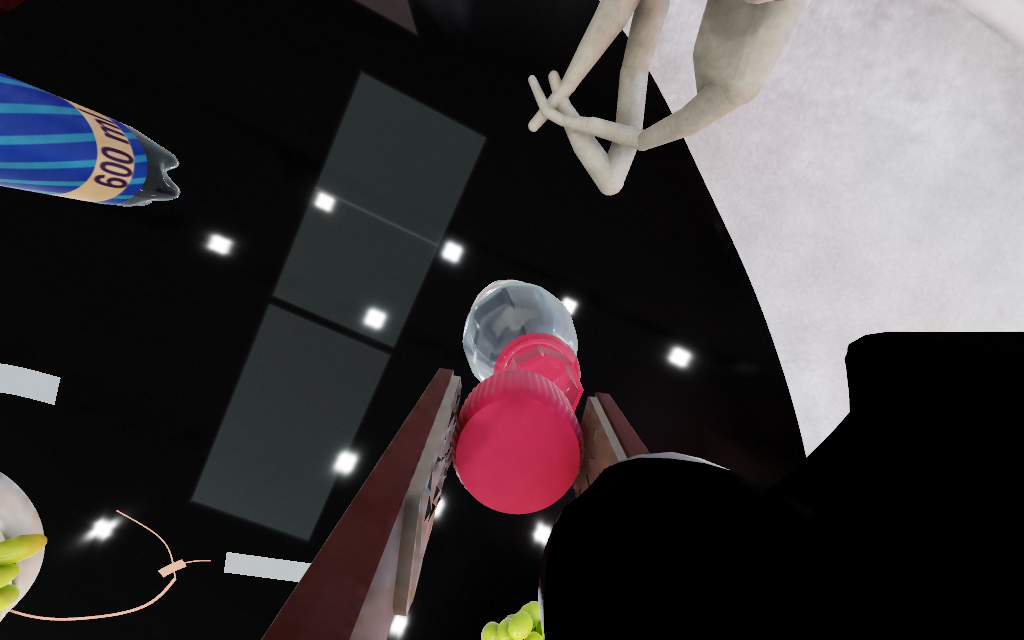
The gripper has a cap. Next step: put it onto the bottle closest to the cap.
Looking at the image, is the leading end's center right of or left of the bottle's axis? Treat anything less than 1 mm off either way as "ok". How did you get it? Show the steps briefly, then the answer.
Leading end at (516,425), bottle at (544,391)
Gap along the axis ≈ 17.7 mm
Pushed straight on, it lands at (511,400)
Its miss has a component of 34.0 px left
Scale that way ≈ 3.16 px/mm
Offset = 34.0 / 3.16 = 10.8 mm
=> Left
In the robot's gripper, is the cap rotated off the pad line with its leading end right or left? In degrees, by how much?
1° right
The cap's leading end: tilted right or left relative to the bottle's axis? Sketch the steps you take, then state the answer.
Leading end at (516,425)
10 mm back along its center line: (517,443)
If it were straight, that would be at (520,444)
The difference has a component of 2.7 px left
At about 4.26 px/mm, that's 2.7 / 4.26 = 0.6 mm
Its rear end leans asin(0.6 / 10) = 3° that way, so its leading end points right
=> Right
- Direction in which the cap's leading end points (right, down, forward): [0.00, -0.13, 0.99]
